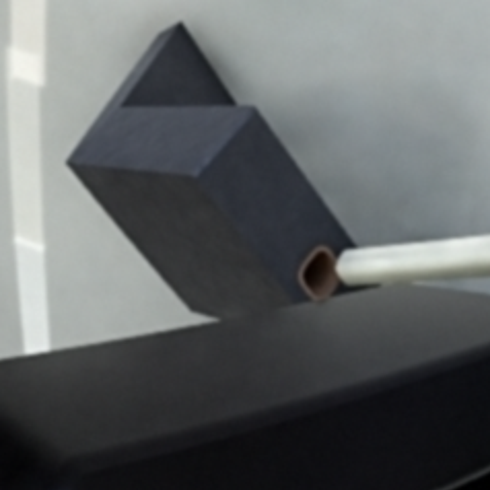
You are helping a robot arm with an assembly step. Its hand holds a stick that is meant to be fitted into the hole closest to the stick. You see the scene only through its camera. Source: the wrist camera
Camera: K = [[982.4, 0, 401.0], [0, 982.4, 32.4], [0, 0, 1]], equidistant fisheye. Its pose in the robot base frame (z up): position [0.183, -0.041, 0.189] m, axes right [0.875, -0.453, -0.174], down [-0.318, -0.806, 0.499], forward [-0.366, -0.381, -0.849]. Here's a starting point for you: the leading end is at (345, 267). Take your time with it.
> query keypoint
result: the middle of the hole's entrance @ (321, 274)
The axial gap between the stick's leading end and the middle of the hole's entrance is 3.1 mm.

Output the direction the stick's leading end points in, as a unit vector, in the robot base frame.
[-0.97, -0.02, -0.25]

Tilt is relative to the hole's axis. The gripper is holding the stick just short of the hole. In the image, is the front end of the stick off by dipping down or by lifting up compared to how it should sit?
down

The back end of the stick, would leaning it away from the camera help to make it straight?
No

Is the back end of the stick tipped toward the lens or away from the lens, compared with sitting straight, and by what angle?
Away from the lens, 6.3°

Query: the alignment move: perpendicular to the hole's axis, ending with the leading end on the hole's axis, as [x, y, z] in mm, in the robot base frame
[-1.4, 1.1, 2.8]

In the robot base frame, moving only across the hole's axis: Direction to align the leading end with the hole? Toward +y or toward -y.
+y

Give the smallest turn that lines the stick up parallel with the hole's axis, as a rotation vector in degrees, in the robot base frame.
[1, -12, -1]

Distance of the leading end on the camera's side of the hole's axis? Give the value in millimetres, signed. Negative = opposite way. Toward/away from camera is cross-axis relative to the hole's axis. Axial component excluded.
-2.8

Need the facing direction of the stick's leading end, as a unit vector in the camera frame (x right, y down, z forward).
[-0.79, 0.20, 0.57]

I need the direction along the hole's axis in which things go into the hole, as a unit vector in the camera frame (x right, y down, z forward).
[-0.71, 0.06, 0.70]

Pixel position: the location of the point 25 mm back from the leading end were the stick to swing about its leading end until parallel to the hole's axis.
(447, 283)

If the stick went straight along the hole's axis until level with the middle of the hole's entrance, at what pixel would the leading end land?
(333, 266)

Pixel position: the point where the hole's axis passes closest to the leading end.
(332, 276)
